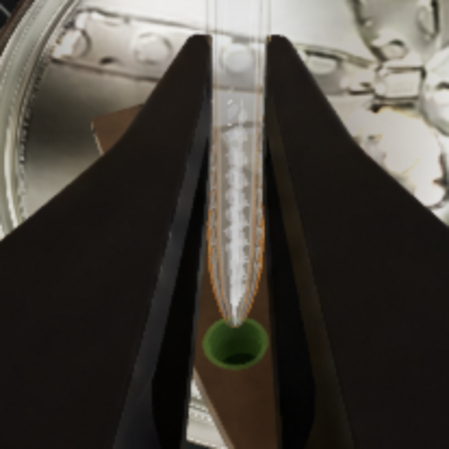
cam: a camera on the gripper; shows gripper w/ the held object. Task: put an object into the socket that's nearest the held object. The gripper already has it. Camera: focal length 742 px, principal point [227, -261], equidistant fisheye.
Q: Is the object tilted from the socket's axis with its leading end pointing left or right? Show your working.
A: Leading end at [234, 320]
50 mm back along its center line: [237, 139]
If it were straight, that would be at [206, 175]
The difference has a component of 37.9 px right
At about 6.8 px/mm, that's 37.9 / 6.8 = 5.6 mm
Its rear end leans asin(5.6 / 50) = 6° that way, so its leading end points left
Final answer: left

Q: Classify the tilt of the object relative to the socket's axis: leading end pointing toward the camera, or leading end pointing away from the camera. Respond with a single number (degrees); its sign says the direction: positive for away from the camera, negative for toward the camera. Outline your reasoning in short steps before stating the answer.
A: Leading end at [234, 320]
50 mm back along its center line: [237, 139]
If it were straight, that would be at [206, 175]
The difference has a component of 33.6 px away from the camera
At about 5.03 px/mm, that's 33.6 / 5.03 = 6.7 mm
Its rear end leans asin(6.7 / 50) = 8° that way, so its leading end points toward the camera
Final answer: -8

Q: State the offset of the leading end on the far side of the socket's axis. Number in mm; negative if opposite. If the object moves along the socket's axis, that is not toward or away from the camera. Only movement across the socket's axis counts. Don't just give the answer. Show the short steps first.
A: Leading end at [234, 320], socket at [235, 342]
Gap along the axis ≈ 0.5 mm
Pushed straight in, it lands at [234, 321]
Its miss has a component of 20.5 px away from the camera
Scale that way ≈ 4.35 px/mm
Offset = 20.5 / 4.35 = 4.7 mm
Final answer: 4.7
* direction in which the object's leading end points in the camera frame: [0.00, 0.98, 0.18]
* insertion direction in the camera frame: [0.09, 0.94, 0.33]
